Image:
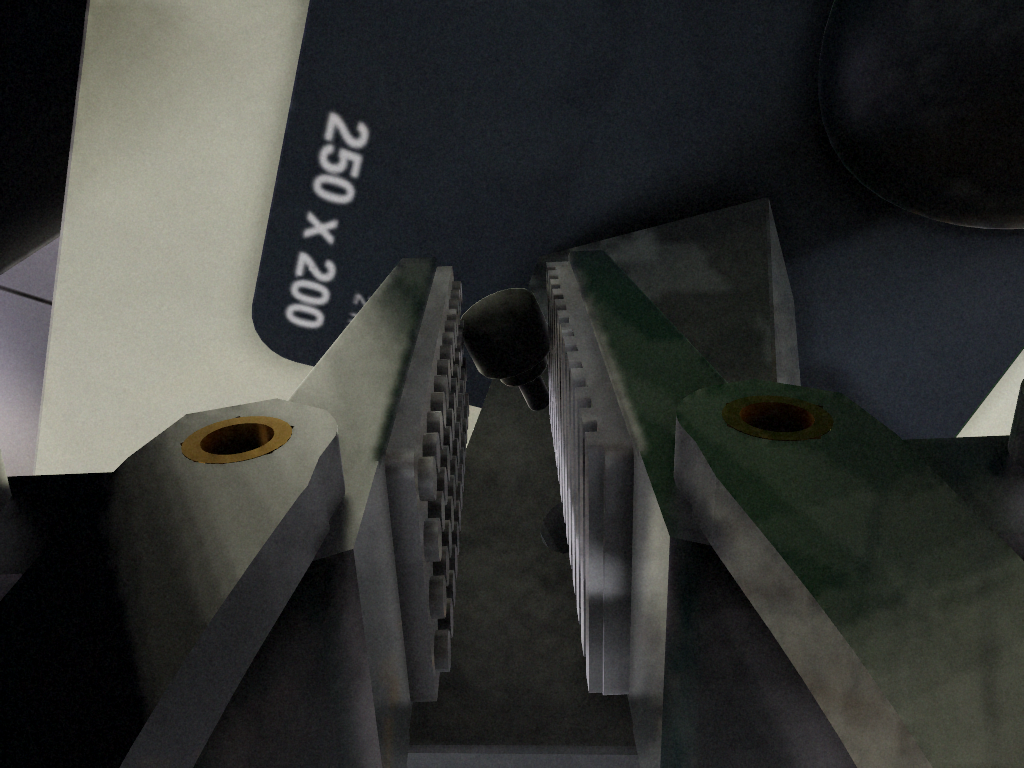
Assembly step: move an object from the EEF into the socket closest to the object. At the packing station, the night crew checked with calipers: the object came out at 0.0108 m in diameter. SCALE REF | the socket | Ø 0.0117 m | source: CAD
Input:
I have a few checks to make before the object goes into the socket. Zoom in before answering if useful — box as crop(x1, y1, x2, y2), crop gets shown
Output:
crop(260, 240, 690, 670)
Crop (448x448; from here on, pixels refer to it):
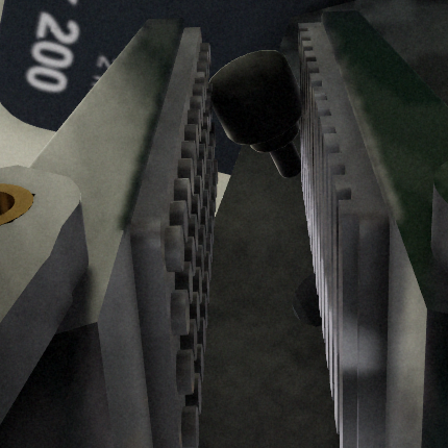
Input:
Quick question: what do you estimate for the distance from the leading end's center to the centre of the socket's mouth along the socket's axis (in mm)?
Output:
19.7 mm
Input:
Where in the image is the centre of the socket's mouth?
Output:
[331, 293]
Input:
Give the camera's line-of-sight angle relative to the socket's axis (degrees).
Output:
48°
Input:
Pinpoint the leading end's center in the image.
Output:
[292, 171]
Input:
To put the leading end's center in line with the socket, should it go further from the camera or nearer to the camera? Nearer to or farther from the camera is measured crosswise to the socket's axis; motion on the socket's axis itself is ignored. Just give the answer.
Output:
nearer
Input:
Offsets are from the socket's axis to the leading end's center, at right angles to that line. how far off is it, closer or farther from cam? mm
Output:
farther, 2.9 mm
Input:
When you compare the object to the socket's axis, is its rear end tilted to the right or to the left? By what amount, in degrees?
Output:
0°
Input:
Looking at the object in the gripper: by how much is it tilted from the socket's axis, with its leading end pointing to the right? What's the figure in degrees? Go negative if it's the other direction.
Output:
0
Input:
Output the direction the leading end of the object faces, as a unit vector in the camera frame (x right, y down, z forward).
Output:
[0.39, 0.76, 0.53]
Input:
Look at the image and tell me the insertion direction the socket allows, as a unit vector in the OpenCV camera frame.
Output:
[0.38, 0.76, 0.52]
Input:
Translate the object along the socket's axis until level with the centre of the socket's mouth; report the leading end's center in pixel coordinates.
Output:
[342, 273]
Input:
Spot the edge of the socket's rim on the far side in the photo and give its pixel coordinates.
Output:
[319, 268]
